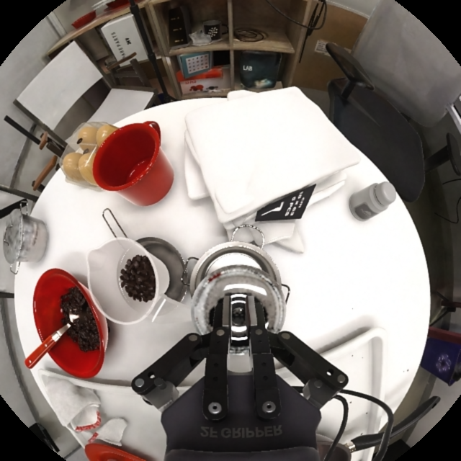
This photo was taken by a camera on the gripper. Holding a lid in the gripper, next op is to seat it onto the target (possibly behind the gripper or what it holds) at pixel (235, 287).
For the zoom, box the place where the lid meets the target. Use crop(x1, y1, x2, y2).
crop(140, 210, 340, 410)
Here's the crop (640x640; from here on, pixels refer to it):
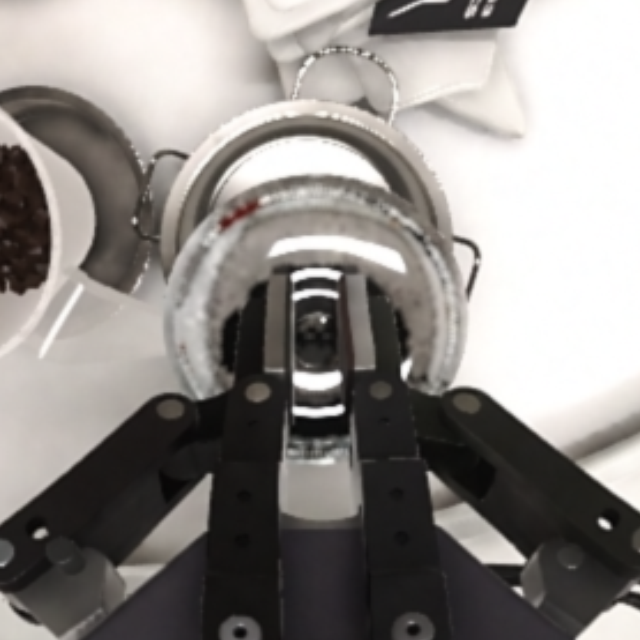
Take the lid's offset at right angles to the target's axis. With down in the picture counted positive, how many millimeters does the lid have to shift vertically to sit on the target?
-23.1 mm
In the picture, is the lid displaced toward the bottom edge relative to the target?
Yes
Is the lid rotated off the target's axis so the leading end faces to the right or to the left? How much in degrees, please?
0 degrees
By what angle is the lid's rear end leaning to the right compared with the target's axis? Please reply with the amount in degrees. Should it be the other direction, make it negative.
0
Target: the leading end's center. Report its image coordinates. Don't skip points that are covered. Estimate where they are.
(316, 326)
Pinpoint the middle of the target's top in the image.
(306, 247)
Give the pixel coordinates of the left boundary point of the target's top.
(158, 244)
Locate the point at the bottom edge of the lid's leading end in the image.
(315, 464)
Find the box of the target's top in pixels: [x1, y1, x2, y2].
[158, 99, 453, 387]
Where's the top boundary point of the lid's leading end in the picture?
(316, 173)
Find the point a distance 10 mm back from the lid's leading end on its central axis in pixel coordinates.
(316, 334)
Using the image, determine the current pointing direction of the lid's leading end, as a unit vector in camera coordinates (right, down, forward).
[0.02, 0.18, 0.98]
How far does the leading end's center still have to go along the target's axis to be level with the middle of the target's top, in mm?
Hard to tell from nearly end-on: roughly 7 to 29 mm. A side view would help.
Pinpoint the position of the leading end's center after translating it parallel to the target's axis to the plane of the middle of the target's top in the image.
(315, 315)
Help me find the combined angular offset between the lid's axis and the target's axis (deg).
0
